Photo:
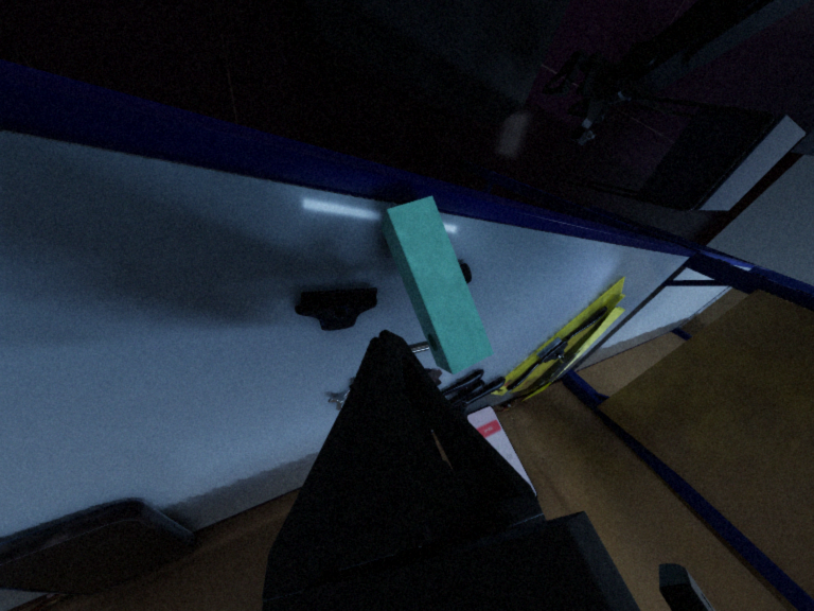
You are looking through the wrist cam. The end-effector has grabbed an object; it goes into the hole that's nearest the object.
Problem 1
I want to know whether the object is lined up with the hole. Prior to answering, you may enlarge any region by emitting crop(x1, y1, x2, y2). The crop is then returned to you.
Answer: crop(380, 290, 490, 400)
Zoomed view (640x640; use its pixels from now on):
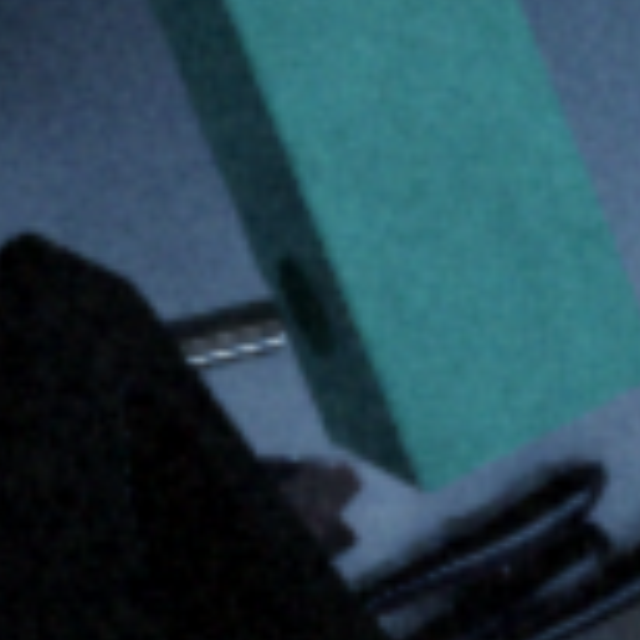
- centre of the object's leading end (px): [279, 323]
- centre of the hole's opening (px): [304, 307]
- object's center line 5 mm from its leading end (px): [226, 335]
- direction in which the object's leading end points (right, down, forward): [0.96, -0.19, 0.19]
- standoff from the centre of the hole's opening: 2 mm
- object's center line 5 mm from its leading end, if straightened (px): [230, 346]
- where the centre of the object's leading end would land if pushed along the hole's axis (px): [300, 313]
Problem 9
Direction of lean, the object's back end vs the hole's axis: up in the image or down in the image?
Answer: up
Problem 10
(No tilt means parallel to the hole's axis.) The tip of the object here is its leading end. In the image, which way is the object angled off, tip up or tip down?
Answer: Tip down
